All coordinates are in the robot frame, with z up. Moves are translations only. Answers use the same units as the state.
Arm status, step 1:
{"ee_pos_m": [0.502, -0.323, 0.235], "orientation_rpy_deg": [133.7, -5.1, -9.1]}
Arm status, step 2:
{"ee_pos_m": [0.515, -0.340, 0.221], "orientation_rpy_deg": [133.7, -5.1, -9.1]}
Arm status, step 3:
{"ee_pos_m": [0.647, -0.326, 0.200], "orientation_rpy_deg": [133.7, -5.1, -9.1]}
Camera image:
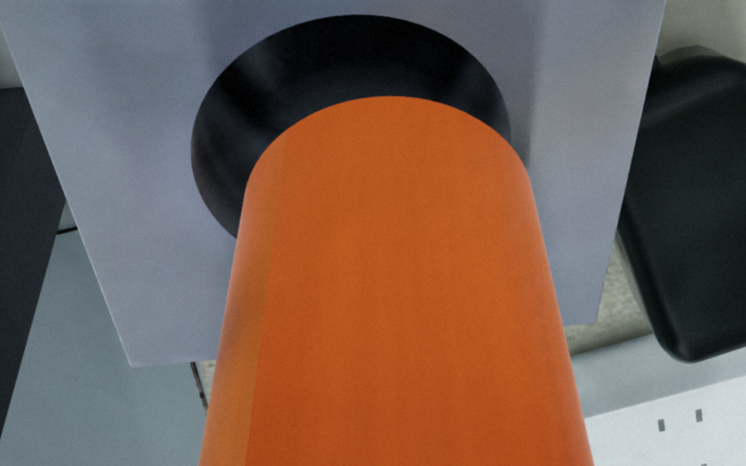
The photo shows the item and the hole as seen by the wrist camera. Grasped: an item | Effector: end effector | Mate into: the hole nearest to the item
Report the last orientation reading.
[133.7, -5.1, -9.1]
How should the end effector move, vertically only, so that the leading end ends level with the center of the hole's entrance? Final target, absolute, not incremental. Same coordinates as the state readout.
[0.647, -0.326, 0.195]
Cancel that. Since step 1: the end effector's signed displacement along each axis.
[0.145, -0.003, -0.035]
